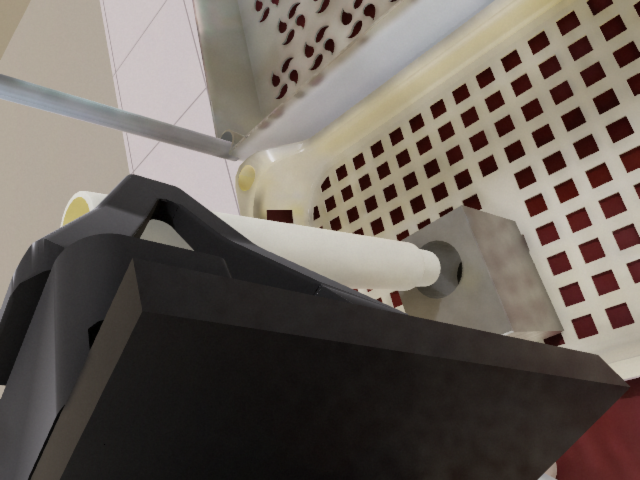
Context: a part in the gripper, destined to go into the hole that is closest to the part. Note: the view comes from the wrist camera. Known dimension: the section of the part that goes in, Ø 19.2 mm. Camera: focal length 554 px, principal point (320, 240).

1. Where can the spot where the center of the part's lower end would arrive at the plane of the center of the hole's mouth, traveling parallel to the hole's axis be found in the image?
(440, 270)
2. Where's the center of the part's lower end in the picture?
(425, 268)
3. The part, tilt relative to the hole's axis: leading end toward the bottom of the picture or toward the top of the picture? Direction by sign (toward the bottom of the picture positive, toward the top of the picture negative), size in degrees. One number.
-0.9
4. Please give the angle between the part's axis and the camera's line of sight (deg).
34.0°
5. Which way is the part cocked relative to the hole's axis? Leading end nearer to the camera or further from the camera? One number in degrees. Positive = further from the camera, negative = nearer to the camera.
-0.8
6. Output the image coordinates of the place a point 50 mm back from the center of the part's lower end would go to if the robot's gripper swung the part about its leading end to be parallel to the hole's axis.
(345, 258)
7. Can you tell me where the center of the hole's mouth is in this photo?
(436, 269)
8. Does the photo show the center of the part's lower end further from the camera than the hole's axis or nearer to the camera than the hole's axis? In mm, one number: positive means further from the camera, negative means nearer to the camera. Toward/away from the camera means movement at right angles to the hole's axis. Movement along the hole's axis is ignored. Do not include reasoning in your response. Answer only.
-2.5
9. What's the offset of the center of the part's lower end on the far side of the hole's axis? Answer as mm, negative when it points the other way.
-2.5
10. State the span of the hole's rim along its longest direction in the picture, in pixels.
59 px
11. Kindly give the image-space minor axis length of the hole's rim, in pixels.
50 px
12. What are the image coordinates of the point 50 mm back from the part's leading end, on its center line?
(343, 260)
